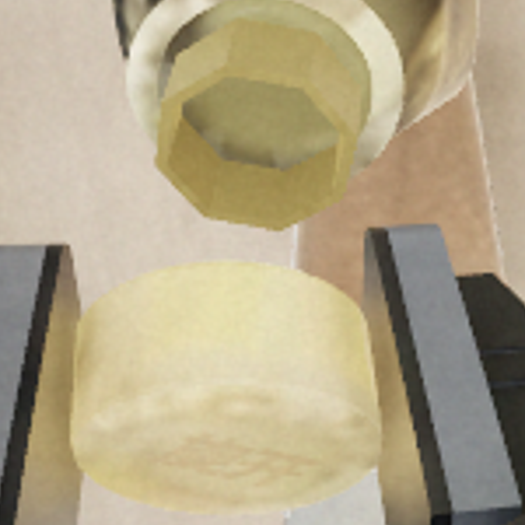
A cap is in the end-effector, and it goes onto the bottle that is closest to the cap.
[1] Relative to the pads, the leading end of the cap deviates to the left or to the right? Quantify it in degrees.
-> Right, 1.0 degrees

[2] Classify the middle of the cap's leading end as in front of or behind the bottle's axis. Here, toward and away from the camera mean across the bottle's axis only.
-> Behind

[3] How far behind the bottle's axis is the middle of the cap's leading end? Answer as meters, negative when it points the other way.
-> 0.003

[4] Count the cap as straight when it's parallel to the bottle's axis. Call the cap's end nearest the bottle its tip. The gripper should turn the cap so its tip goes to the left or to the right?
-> So the tip goes to the right.

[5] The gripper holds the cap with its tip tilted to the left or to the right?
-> The tip is tilted to the left.

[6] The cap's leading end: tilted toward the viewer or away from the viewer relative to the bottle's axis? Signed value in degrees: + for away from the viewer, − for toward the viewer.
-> -10.5
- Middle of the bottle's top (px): (254, 153)
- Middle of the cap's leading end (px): (221, 337)
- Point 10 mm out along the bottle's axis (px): (243, 207)
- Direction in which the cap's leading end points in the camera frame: [-0.01, -0.71, 0.70]
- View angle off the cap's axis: 58.6 degrees
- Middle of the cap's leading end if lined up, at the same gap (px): (220, 315)
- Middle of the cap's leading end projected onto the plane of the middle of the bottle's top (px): (253, 174)
